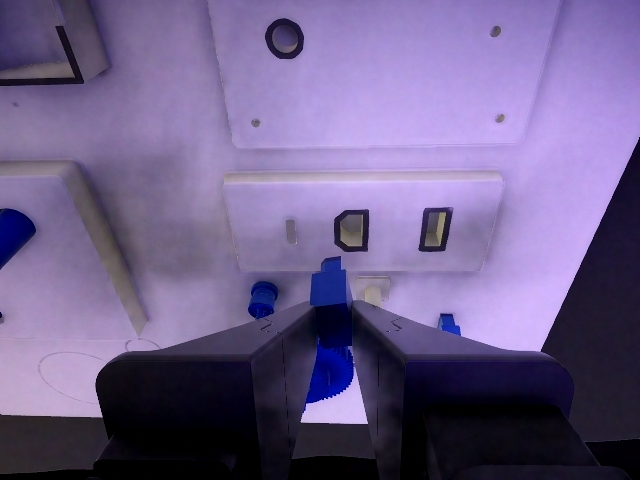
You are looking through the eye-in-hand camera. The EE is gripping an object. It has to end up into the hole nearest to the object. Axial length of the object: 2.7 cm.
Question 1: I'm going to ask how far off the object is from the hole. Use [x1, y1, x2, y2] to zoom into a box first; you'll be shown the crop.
[200, 130, 420, 350]
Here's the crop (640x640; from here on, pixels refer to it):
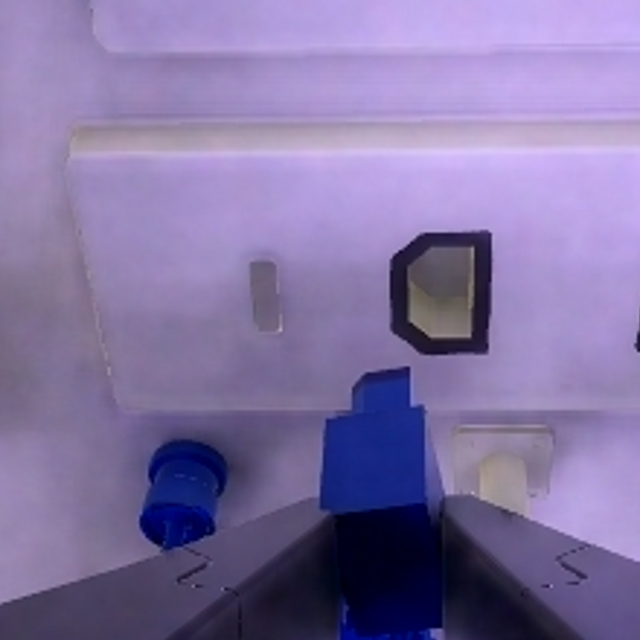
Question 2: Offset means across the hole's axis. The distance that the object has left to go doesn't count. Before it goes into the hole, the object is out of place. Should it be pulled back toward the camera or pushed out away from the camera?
Pushed out
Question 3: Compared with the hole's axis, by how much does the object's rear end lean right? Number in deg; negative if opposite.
+1
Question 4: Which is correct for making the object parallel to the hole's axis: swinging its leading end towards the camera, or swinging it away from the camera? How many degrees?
towards, 2°
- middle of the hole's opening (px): [440, 295]
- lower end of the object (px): [391, 418]
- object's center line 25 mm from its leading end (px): [390, 562]
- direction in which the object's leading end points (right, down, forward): [0.03, -0.59, 0.80]
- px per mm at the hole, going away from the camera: 5.2
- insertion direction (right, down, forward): [0.05, -0.62, 0.79]
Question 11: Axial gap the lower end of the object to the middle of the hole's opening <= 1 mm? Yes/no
no
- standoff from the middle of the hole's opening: 33 mm
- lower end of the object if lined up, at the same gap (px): [444, 444]
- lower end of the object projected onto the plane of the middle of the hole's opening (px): [395, 271]
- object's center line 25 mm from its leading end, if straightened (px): [387, 566]
